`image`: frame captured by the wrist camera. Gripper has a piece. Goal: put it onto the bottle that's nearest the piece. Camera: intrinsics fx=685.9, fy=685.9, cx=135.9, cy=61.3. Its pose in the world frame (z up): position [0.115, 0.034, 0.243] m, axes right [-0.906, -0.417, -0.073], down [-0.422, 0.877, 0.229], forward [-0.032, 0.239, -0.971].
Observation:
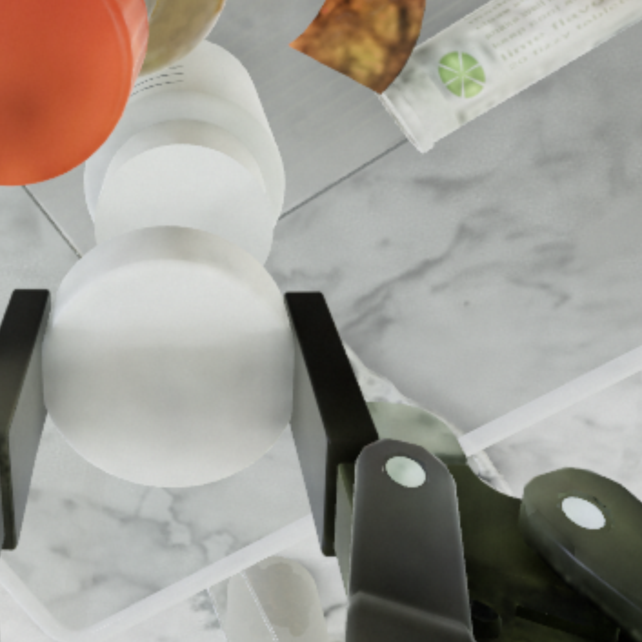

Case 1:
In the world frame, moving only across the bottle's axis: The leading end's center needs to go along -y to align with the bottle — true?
Yes
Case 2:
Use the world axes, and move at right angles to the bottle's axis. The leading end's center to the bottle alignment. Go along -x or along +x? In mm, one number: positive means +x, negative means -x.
2.0
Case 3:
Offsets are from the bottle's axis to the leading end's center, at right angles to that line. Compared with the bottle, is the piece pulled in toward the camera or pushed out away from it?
Pushed out
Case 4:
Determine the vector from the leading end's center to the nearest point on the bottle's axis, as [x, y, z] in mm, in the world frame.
[2.0, -10.3, 0.0]
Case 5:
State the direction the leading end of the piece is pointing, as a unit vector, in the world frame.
[0.03, 0.02, -1.00]
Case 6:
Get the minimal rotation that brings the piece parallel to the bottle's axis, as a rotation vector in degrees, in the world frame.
[-1, 1, 0]
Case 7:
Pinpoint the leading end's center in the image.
(168, 333)
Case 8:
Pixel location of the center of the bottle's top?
(182, 228)
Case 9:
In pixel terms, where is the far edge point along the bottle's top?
(180, 308)
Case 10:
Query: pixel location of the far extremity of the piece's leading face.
(165, 435)
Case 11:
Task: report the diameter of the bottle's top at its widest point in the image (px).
181 px
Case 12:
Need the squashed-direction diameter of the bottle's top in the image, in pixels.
162 px
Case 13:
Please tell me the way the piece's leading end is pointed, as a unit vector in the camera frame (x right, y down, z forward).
[0.04, -0.22, 0.97]
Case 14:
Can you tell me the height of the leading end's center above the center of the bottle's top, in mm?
24.4 mm
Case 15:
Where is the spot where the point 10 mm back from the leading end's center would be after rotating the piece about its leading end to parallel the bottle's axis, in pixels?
(166, 367)
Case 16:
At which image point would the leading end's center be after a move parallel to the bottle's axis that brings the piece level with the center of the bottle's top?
(171, 268)
